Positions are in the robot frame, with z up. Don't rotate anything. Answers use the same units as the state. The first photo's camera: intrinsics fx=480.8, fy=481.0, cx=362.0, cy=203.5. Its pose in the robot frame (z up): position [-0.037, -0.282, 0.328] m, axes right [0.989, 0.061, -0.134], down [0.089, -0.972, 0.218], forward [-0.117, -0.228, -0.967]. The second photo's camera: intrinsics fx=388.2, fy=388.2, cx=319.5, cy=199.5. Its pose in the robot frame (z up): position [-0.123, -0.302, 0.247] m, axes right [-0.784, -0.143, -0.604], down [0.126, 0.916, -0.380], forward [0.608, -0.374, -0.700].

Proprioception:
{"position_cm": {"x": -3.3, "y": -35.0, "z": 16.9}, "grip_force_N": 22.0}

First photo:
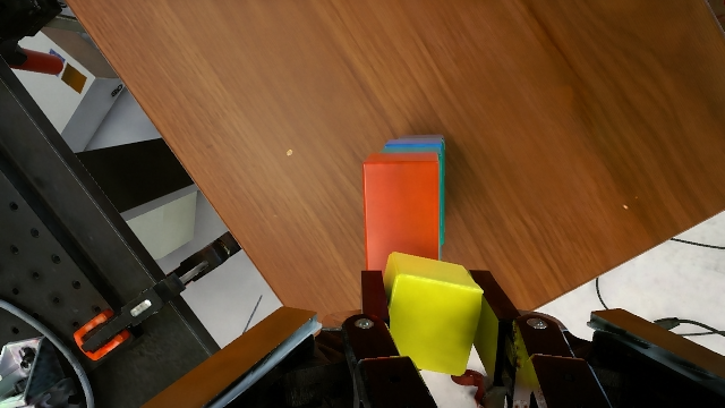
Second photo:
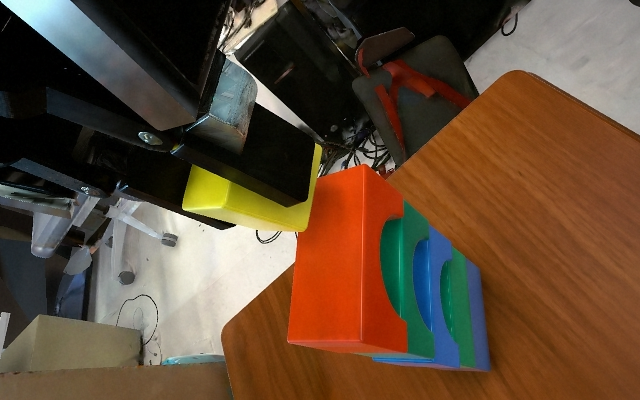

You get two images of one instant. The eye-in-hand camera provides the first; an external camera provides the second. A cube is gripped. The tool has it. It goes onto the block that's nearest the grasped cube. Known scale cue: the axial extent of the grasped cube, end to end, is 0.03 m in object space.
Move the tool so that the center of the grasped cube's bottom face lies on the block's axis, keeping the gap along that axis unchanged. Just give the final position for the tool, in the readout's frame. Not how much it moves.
{"x": -4.1, "y": -33.3, "z": 16.9}
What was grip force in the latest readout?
22.0 N
